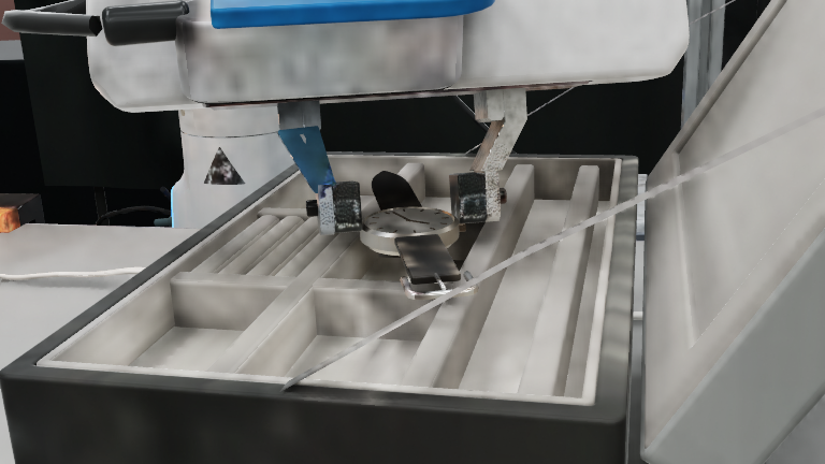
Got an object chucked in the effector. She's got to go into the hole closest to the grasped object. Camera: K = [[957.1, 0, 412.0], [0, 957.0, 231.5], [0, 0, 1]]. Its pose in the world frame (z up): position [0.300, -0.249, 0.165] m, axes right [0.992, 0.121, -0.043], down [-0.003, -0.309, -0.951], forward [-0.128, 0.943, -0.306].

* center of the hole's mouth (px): [410, 246]
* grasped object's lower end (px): [409, 241]
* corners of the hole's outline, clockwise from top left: [375, 216], [486, 219], [452, 283], [320, 277]
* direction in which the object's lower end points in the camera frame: [0.03, 0.95, 0.31]
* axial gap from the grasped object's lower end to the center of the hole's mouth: 0.29 cm
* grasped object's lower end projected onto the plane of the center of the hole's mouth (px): [410, 249]
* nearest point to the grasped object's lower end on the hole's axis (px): [409, 238]

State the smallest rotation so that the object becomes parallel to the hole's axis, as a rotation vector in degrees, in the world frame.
[0, -1, 0]

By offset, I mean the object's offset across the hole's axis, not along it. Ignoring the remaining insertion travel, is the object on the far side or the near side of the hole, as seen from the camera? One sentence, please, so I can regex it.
It is on the near side.

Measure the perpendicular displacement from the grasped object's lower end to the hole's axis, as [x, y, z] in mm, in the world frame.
[-0.5, 3.6, 0.0]

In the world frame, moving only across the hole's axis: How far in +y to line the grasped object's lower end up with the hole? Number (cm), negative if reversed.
0.36
